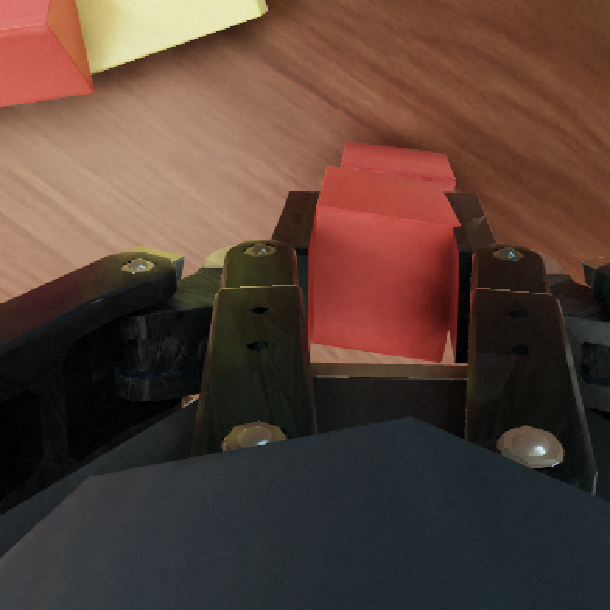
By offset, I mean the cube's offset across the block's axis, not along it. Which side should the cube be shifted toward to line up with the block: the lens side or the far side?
the far side
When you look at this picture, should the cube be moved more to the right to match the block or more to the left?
right
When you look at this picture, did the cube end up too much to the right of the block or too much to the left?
left
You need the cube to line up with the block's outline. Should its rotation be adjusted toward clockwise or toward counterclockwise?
It should be adjusted toward counterclockwise.
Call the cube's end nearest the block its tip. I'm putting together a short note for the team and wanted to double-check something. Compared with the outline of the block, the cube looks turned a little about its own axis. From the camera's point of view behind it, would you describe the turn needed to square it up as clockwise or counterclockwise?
Counterclockwise
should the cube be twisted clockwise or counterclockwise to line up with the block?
counterclockwise
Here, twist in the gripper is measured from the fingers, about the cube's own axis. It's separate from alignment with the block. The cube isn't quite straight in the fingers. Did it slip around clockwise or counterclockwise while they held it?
It slipped around clockwise, 8 degrees.
